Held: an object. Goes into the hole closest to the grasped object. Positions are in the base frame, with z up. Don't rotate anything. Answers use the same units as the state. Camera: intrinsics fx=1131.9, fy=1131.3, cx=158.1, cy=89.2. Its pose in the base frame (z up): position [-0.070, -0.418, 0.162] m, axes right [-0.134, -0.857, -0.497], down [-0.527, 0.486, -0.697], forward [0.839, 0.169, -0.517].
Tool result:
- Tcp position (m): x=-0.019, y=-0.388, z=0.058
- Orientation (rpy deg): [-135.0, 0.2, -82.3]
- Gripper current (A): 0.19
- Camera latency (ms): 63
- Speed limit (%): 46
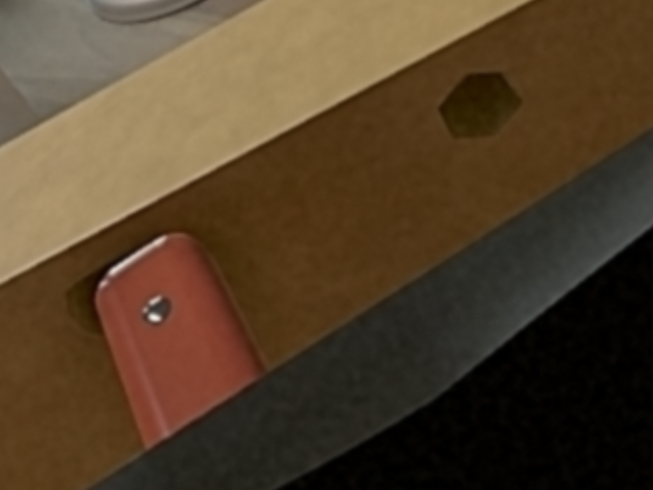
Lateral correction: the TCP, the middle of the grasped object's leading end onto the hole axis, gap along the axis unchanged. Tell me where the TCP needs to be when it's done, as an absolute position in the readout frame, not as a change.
x=-0.019, y=-0.382, z=0.053
